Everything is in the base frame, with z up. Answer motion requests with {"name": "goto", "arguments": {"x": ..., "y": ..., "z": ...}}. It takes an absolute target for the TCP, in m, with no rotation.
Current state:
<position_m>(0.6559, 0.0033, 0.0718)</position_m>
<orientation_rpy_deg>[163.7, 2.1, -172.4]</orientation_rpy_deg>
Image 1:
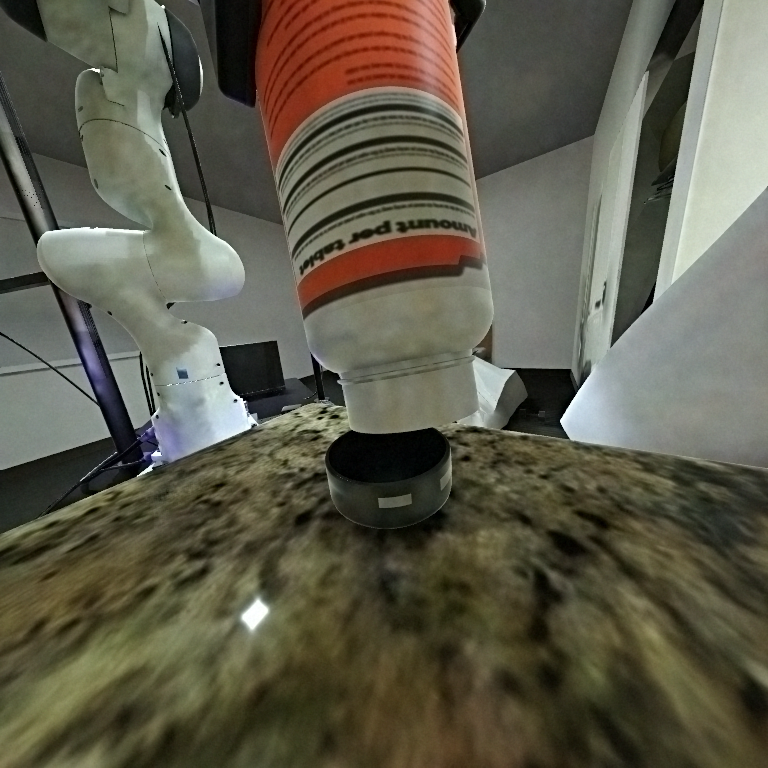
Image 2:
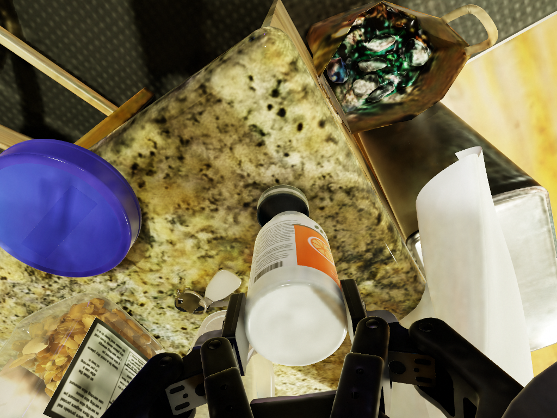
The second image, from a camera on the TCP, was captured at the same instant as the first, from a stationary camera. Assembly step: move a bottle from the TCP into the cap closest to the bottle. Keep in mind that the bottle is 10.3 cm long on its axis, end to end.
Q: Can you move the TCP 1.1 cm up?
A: {"name": "goto", "arguments": {"x": 0.6559, "y": 0.0033, "z": 0.0828}}

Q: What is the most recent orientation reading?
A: [163.7, 2.1, -172.4]

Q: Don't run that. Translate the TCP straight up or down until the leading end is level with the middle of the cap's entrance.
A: {"name": "goto", "arguments": {"x": 0.6559, "y": 0.0033, "z": 0.0598}}
